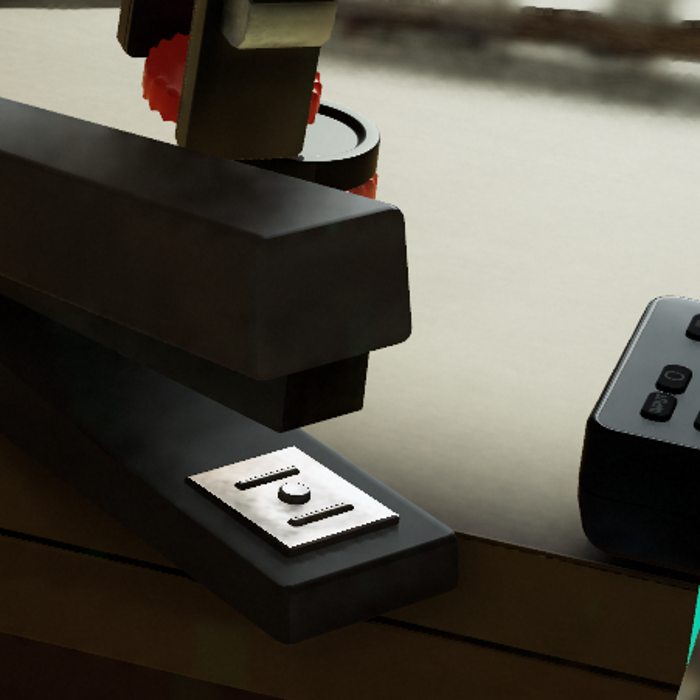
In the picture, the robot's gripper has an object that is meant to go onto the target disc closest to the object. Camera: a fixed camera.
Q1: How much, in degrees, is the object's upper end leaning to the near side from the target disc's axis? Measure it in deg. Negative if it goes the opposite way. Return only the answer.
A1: 6

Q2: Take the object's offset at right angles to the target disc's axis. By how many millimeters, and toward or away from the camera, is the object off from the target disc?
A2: 5.4 mm toward the camera.

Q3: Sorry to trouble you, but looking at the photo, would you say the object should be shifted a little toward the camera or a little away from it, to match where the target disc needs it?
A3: away

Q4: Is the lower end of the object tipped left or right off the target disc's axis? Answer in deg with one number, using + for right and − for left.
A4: -3

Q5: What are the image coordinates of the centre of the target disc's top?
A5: x=293, y=126

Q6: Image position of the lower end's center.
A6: x=229, y=101

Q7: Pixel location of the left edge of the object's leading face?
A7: x=141, y=88

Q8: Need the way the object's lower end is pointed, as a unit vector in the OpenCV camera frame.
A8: [-0.15, 0.85, 0.50]

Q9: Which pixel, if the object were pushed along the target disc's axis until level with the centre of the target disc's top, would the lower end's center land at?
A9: x=226, y=131
